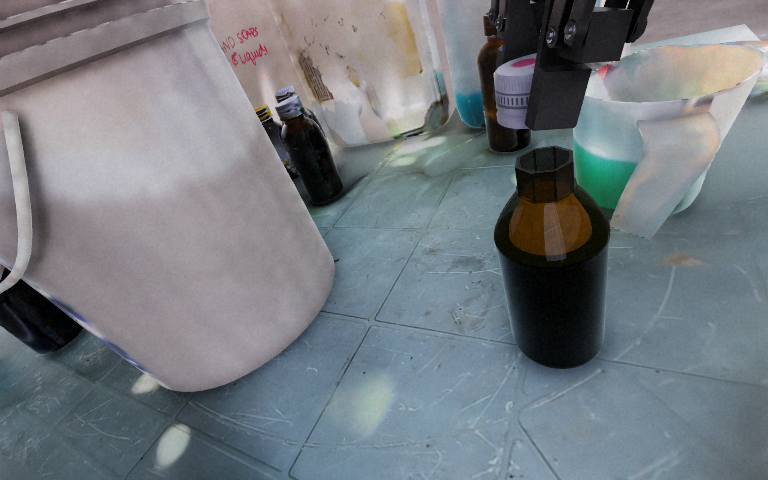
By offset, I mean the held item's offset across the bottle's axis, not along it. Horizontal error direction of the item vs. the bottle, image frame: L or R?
L
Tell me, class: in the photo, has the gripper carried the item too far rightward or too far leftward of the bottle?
It has carried it too far leftward.
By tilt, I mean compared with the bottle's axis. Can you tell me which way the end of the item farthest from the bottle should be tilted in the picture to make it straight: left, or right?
Left
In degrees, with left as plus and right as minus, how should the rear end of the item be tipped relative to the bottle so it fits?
+2°
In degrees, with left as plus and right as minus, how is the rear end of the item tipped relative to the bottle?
-2°
